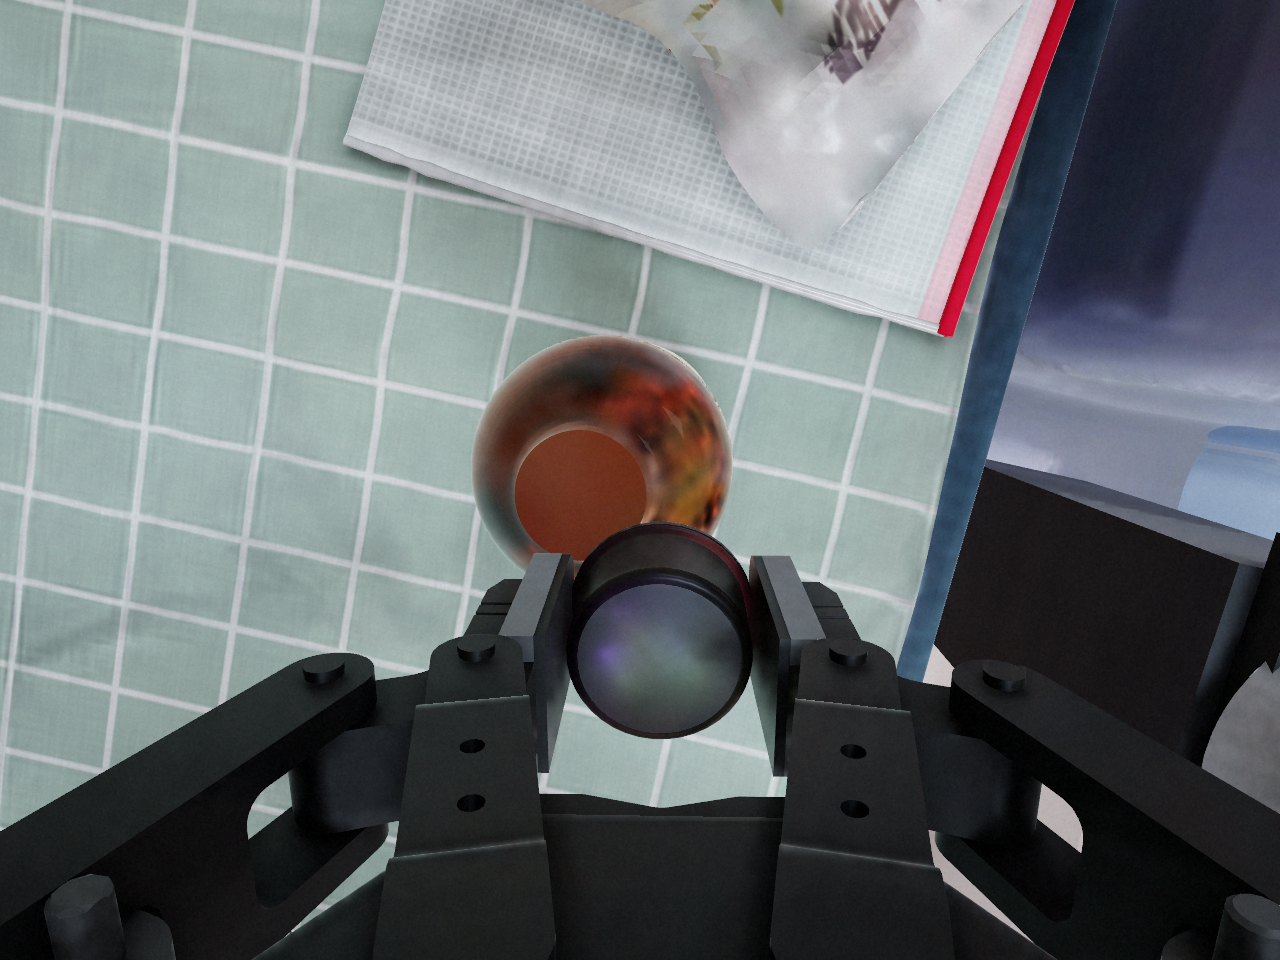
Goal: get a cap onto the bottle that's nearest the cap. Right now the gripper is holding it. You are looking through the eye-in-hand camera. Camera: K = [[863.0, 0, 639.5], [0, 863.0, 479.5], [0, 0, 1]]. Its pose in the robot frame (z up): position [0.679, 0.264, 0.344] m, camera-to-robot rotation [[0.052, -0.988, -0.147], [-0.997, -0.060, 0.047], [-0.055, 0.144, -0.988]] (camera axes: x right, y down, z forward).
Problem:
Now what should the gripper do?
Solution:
Tilt the cap's back end 7° toward the top of the picture, pivoting on its leading end. Move the cap 16.5 mm to the left and 18.4 mm toward the top of the picture. Then guide it straight on.

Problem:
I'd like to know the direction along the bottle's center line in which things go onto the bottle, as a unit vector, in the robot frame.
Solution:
[0.00, 0.00, -1.00]

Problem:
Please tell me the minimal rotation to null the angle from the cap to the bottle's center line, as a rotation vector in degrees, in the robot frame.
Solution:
[-1, 7, 0]

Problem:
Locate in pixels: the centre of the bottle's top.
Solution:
[580, 496]

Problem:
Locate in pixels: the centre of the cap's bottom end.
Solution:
[661, 607]

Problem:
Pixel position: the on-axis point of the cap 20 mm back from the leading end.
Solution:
[658, 657]

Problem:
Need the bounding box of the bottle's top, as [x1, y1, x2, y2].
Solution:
[513, 429, 646, 561]

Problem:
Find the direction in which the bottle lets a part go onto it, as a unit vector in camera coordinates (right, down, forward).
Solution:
[0.06, -0.14, 0.99]

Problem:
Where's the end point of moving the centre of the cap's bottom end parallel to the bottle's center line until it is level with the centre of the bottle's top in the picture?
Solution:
[663, 587]

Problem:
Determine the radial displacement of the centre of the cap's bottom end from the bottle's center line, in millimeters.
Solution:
24.7 mm
